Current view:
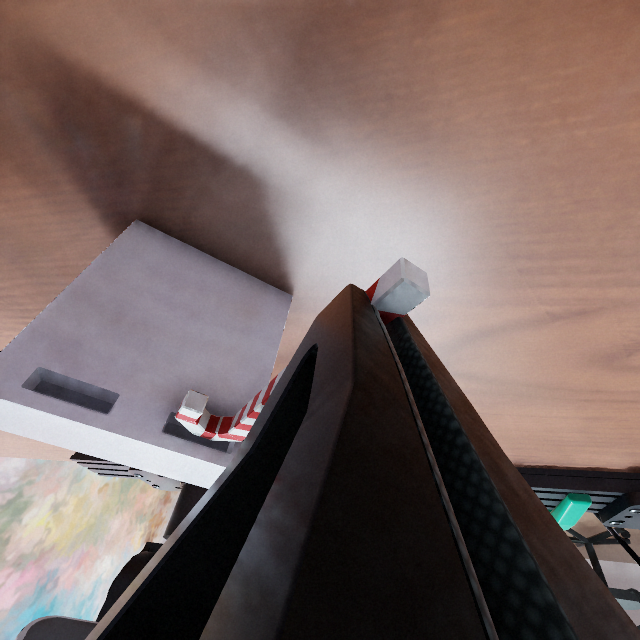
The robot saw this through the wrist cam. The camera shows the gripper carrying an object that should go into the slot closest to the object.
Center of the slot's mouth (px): [201, 433]
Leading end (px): [205, 429]
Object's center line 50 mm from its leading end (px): [261, 370]
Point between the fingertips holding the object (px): [353, 321]
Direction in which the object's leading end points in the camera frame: [-0.53, 0.53, 0.66]
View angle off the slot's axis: 21°
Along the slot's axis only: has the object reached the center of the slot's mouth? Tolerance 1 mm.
Yes
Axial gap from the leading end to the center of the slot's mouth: 1.0 mm
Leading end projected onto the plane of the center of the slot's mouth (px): [204, 429]
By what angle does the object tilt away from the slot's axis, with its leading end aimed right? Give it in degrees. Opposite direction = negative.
-3
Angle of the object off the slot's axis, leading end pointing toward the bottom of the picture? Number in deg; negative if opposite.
-1
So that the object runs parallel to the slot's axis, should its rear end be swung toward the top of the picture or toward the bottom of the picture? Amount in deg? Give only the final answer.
Up, 1°
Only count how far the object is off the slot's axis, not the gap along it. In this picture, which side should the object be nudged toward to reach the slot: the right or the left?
It should be nudged toward the left.
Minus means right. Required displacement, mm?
0.9 mm
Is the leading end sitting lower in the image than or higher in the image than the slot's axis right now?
Higher
